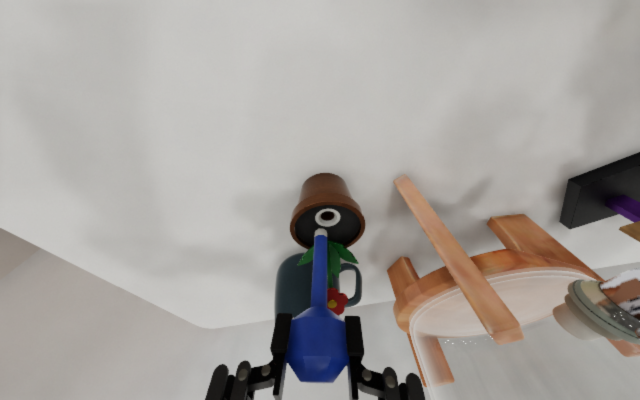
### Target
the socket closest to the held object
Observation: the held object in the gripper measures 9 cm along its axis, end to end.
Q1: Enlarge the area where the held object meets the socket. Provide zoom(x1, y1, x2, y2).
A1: zoom(270, 190, 370, 290)
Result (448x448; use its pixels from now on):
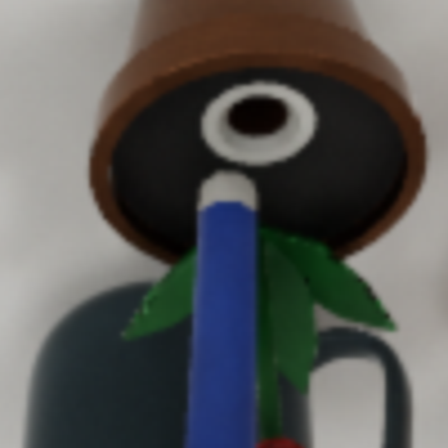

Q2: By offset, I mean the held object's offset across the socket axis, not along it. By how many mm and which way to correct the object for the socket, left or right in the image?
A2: 6.5 mm right

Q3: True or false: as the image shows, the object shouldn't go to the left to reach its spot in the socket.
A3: True

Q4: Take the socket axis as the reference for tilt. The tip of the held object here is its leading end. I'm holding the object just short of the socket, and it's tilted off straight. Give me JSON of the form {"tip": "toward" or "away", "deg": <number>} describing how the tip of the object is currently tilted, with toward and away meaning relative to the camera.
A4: {"tip": "toward", "deg": 4}

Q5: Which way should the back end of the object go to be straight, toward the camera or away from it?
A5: Toward the camera, by 4°.

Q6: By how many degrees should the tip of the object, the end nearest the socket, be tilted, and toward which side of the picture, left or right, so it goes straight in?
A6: 4° to the left

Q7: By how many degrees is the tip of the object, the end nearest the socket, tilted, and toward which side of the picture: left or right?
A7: 4° to the right

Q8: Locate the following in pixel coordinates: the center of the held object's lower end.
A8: (228, 185)

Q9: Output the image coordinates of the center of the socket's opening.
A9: (258, 125)

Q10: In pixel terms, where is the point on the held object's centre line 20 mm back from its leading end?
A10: (225, 284)

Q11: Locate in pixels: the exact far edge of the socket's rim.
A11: (260, 151)

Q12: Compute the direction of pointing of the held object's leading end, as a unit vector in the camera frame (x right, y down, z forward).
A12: [0.03, -0.70, 0.71]

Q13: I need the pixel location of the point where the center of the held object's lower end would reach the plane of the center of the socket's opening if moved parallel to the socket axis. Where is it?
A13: (225, 128)
